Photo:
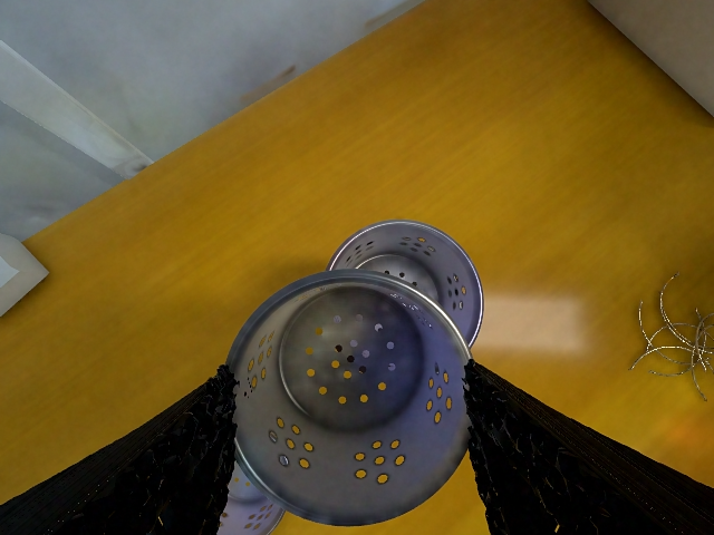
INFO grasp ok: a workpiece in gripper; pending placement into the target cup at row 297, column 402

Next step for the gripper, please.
Tilt the workpiece's back end 10.4 deg up in the image, pivoting on its leading end. Move the workpiece 23.3 mm right and 25.5 mm up in the image. Then push it straight in.
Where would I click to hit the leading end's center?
[350, 358]
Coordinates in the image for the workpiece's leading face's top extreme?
[350, 286]
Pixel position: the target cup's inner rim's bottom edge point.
[405, 377]
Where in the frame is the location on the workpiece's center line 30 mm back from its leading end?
[350, 390]
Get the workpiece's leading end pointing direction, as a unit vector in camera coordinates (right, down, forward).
[-0.02, -0.01, 1.00]
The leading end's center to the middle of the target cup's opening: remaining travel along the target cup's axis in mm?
Hard to tell from nearly end-on: probably 0 to 13 mm. A side view would settle it.
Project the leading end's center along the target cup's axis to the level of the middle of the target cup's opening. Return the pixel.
[350, 356]
